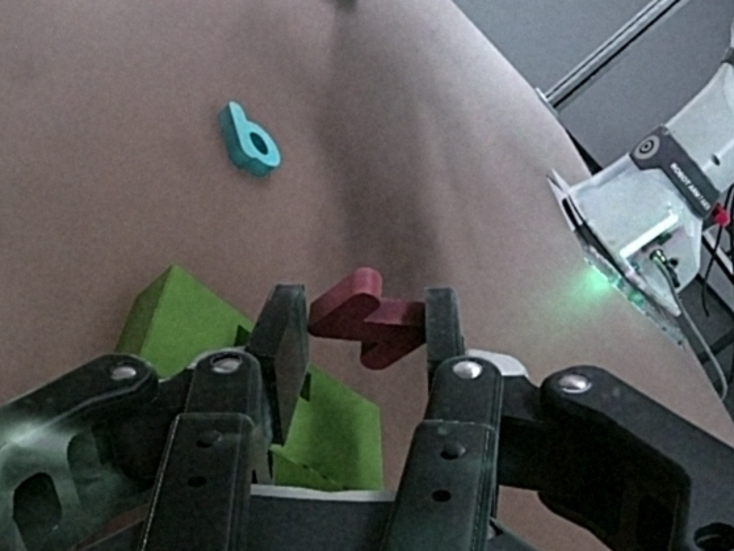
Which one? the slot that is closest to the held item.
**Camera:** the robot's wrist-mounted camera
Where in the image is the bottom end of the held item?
[341, 341]
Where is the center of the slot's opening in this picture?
[273, 364]
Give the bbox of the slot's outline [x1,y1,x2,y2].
[232, 323, 311, 402]
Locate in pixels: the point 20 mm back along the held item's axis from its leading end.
[394, 304]
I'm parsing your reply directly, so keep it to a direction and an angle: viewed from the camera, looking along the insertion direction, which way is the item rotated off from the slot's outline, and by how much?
counterclockwise 2°
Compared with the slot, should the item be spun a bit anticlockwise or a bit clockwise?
clockwise
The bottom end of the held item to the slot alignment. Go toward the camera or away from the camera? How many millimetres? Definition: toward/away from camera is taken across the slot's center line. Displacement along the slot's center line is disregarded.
Away, 5 mm
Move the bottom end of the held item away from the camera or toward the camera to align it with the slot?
Away
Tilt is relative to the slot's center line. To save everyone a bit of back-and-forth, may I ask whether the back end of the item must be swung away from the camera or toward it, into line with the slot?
Away
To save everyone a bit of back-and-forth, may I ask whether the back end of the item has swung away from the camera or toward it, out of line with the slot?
Toward
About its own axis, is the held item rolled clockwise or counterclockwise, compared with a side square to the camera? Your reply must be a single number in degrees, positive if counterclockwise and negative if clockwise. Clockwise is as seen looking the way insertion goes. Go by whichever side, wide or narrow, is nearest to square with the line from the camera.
36
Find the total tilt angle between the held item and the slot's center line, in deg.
9 degrees
